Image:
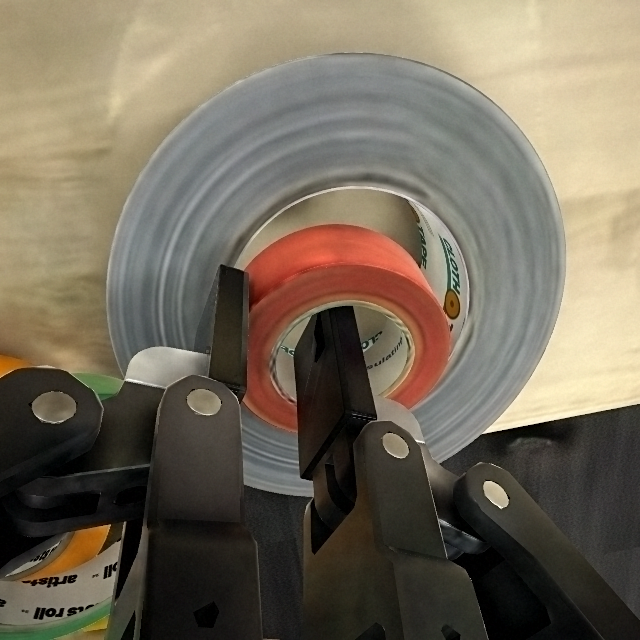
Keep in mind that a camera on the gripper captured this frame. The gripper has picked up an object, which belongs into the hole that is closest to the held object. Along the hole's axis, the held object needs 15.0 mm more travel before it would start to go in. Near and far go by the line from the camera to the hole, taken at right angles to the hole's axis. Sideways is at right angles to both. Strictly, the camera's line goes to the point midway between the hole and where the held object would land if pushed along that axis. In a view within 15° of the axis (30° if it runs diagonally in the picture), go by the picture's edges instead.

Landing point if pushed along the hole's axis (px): (321, 297)
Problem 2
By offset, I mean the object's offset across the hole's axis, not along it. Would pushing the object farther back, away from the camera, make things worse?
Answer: No
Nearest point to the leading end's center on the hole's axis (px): (360, 336)
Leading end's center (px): (329, 317)
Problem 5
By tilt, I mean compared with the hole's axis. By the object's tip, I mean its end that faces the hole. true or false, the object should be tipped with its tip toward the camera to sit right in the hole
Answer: false
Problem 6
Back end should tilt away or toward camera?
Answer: toward
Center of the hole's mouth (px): (349, 316)
